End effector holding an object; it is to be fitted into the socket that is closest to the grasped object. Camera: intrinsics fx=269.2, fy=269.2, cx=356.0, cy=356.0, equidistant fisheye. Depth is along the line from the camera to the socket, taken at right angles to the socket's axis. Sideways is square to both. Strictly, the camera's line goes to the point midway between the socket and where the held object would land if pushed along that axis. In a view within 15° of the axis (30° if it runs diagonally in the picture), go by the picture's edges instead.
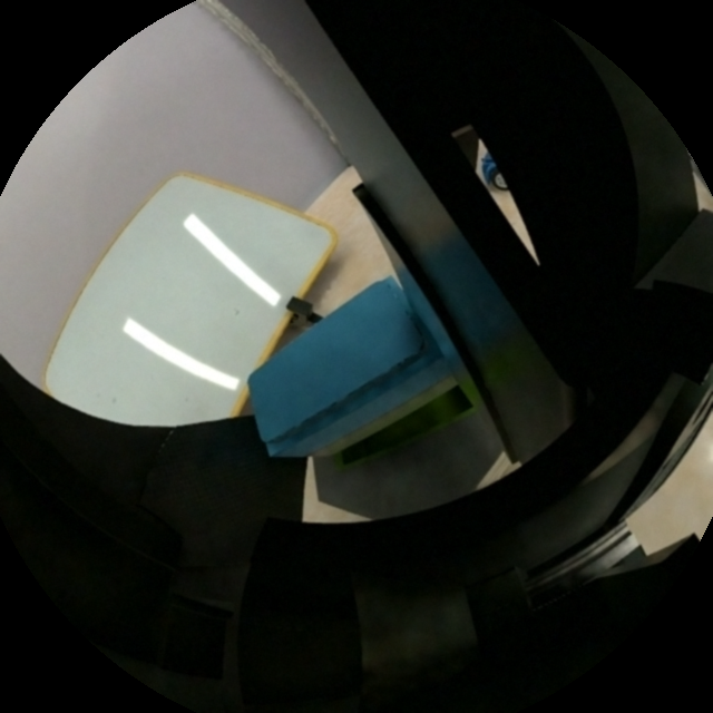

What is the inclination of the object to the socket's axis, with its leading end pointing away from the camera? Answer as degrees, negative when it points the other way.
14
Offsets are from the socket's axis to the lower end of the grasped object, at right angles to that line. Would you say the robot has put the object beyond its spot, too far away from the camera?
Yes
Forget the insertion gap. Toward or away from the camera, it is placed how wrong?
Too far away from the camera
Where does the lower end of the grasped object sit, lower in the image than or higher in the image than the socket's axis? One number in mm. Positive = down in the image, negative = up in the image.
-0.2
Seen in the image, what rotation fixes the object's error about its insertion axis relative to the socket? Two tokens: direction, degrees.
clockwise 4
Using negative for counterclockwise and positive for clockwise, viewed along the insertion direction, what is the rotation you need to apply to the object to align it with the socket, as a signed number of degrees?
+4°
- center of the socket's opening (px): [395, 408]
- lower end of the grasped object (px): [375, 391]
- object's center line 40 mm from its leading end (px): [324, 367]
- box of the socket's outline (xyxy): [333, 348, 474, 465]
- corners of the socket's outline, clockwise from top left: [333, 408], [444, 348], [474, 406], [343, 465]
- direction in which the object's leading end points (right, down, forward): [0.44, 0.29, 0.85]
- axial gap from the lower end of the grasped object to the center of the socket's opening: 13.4 mm
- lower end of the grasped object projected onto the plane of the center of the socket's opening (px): [388, 402]
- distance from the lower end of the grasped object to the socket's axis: 4.8 mm
